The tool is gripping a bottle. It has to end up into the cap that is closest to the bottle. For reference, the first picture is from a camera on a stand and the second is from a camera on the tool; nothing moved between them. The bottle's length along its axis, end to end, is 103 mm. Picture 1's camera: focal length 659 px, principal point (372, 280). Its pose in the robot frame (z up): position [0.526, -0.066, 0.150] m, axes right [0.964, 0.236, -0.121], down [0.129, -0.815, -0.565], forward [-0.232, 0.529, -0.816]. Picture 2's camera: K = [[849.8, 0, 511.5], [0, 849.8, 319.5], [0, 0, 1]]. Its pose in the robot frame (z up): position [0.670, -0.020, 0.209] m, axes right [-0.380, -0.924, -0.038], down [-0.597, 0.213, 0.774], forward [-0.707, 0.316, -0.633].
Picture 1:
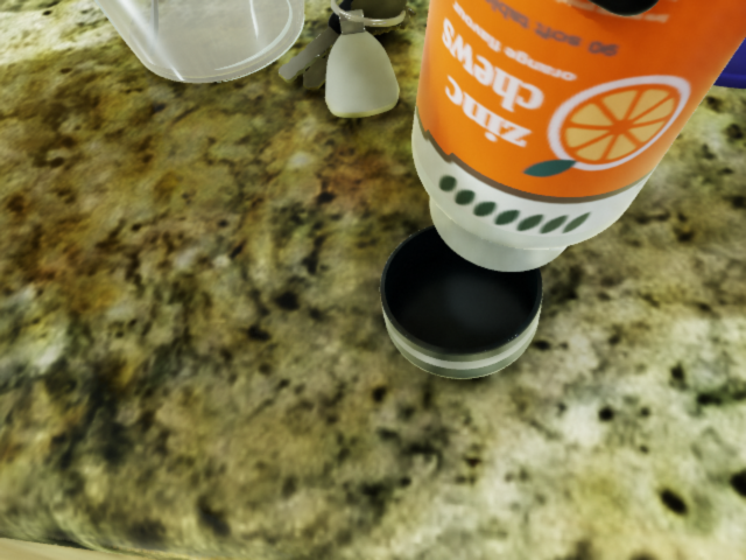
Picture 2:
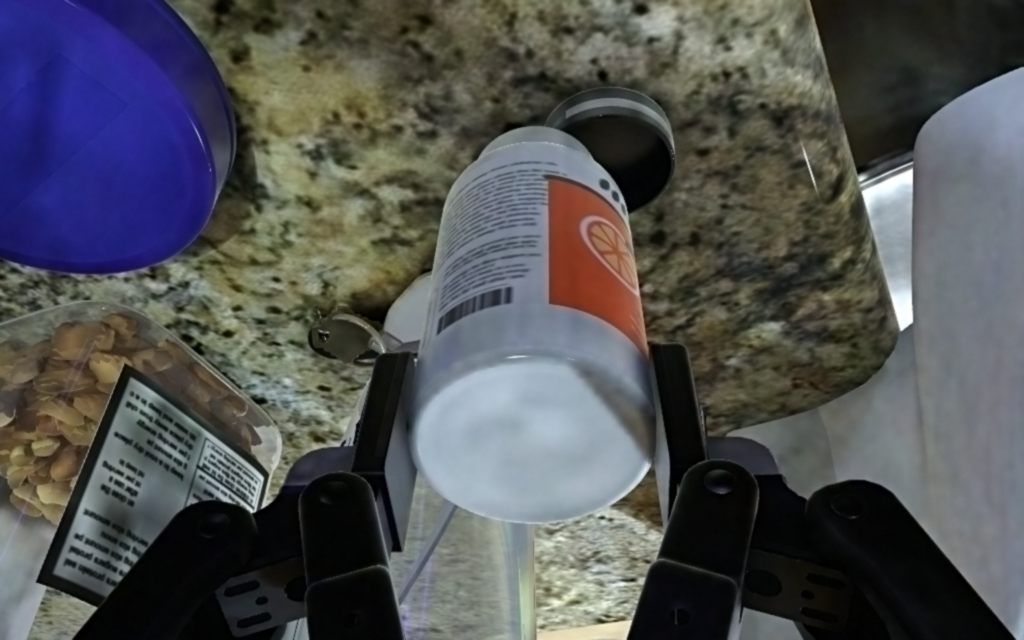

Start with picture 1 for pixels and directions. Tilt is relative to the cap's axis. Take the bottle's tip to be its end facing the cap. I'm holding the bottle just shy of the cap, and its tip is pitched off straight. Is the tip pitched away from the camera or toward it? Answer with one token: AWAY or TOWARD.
AWAY
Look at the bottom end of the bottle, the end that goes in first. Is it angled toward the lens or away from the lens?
away
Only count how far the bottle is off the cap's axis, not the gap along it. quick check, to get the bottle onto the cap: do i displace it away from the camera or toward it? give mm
toward the camera, 18 mm
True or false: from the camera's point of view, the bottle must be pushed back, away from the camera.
False
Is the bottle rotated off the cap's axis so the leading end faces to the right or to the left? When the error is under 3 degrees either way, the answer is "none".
left
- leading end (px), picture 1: (502, 206)
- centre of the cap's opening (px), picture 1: (459, 282)
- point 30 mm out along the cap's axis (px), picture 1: (458, 201)
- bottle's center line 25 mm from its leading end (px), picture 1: (527, 142)
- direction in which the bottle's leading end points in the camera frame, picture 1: [-0.04, 0.46, 0.89]
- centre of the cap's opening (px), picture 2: (607, 169)
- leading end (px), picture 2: (535, 184)
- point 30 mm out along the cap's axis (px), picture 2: (610, 242)
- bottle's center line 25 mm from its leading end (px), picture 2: (534, 231)
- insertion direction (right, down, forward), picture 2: [0.04, -0.77, 0.63]
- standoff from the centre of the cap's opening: 7 mm
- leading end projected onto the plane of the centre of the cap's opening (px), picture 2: (535, 168)
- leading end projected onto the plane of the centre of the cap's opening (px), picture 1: (501, 224)
